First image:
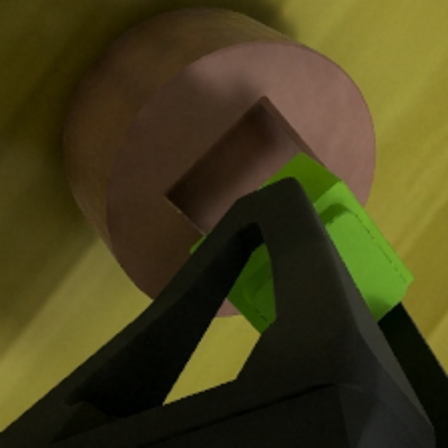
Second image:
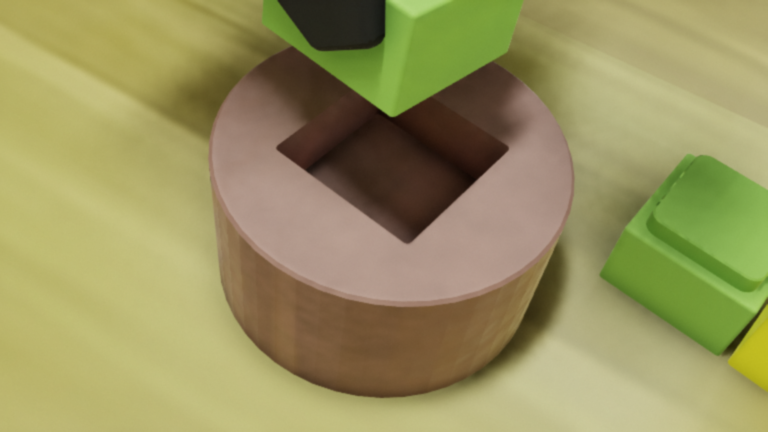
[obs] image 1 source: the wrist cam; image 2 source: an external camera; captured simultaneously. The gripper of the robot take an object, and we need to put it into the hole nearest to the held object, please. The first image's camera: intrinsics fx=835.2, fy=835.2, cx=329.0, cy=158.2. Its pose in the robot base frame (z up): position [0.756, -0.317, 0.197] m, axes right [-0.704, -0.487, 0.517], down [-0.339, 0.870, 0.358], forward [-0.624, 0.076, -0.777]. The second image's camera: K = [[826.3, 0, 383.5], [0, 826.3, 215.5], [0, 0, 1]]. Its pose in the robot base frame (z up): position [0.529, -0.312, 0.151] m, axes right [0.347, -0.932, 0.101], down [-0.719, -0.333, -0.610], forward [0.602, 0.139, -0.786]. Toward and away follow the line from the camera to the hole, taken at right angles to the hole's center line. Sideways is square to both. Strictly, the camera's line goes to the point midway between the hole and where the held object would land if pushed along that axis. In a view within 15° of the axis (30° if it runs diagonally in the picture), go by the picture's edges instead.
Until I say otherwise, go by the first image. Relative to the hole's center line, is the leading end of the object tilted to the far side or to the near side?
far side
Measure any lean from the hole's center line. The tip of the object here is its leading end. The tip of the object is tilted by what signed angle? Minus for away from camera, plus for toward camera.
-7°
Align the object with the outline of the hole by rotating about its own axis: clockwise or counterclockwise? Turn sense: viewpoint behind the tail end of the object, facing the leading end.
counterclockwise
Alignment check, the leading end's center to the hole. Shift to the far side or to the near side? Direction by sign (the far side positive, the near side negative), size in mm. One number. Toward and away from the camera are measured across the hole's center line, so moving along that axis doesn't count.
0
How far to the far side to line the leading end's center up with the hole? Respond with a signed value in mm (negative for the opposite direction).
0
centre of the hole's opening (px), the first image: [253, 187]
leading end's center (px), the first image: [285, 247]
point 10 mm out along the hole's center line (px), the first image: [272, 203]
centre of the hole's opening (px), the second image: [394, 148]
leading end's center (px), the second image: [386, 38]
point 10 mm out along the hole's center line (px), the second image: [400, 112]
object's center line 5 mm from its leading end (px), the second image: [391, 14]
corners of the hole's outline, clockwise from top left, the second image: [274, 147], [384, 66], [511, 148], [407, 245]
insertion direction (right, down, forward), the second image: [-0.10, 0.61, 0.79]
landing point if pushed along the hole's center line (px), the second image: [374, 133]
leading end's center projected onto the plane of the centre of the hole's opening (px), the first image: [237, 202]
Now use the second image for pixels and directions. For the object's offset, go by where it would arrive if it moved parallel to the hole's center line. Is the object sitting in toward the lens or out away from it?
out
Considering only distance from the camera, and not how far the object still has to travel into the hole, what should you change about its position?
Move it closer to the camera
